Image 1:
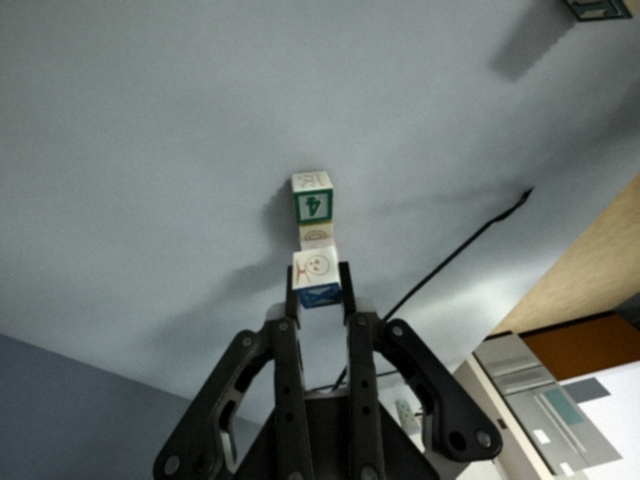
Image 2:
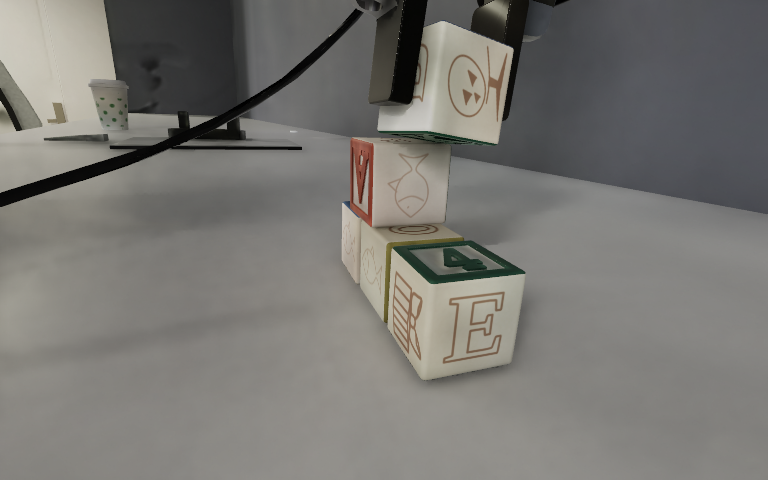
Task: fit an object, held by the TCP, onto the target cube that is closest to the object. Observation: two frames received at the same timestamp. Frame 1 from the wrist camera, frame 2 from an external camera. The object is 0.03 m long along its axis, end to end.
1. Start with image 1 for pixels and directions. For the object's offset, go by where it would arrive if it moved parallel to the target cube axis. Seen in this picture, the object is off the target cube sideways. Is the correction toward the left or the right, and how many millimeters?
Toward the right, 4 mm

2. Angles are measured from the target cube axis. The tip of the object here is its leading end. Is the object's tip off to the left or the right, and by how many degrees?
The right, 7°

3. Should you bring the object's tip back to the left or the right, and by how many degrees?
The left, 7°

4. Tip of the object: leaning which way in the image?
Right

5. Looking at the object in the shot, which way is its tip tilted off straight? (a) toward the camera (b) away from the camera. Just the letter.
a

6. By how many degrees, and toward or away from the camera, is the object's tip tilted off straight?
4 degrees, toward the camera.

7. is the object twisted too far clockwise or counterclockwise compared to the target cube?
counterclockwise

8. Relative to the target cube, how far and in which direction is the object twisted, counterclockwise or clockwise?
It's twisted 12° counterclockwise.

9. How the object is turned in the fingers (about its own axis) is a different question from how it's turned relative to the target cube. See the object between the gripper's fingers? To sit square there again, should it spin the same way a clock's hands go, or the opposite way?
It should spin the same way as a clock's hands, by 11°.

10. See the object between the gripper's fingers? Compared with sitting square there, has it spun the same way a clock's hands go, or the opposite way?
It has spun the opposite way to a clock's hands, by 11°.
